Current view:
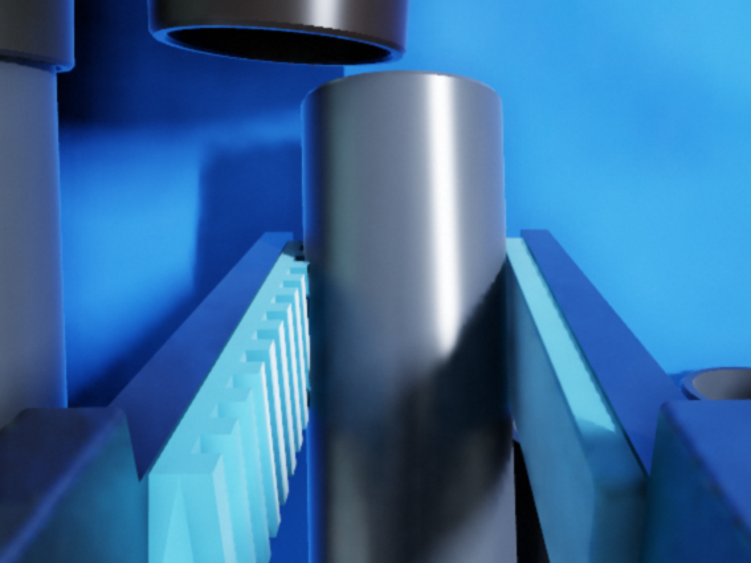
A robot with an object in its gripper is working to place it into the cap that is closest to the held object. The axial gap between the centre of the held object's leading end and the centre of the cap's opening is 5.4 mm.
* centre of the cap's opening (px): x=283, y=47
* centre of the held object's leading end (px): x=402, y=103
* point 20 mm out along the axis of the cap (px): x=280, y=216
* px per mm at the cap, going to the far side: 1.6
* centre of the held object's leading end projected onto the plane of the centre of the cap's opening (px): x=404, y=59
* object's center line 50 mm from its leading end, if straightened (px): x=384, y=474
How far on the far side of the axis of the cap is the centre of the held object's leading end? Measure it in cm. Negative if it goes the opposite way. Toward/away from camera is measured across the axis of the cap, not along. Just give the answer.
0.23
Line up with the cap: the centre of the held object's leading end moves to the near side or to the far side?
near side
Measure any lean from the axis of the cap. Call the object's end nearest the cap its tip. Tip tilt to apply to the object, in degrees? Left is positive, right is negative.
-3.0°
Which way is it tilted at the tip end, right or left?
left
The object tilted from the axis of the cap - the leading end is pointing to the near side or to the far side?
far side
